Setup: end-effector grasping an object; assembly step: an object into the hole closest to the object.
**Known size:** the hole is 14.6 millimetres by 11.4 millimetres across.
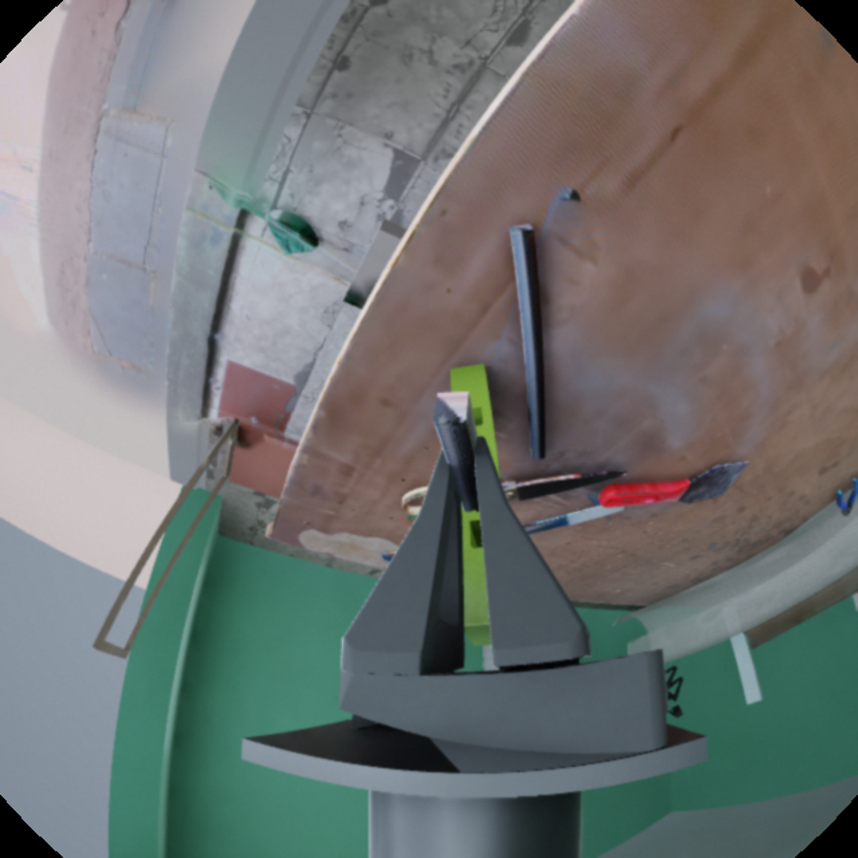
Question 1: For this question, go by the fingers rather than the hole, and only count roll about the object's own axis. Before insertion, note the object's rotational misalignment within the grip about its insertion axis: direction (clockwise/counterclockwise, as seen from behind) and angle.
Clockwise, 7.2°

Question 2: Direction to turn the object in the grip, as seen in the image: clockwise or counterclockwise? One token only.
counterclockwise

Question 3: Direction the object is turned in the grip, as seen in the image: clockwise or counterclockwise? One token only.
clockwise

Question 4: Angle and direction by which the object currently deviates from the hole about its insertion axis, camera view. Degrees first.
8.2° clockwise

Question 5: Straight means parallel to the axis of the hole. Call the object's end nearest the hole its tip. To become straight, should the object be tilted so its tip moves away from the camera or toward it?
It should be tilted so its tip moves toward the camera.

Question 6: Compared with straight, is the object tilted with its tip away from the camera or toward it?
It's tilted with its tip away from the camera.

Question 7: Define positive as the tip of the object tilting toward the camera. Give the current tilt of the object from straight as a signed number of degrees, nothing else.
-2.5
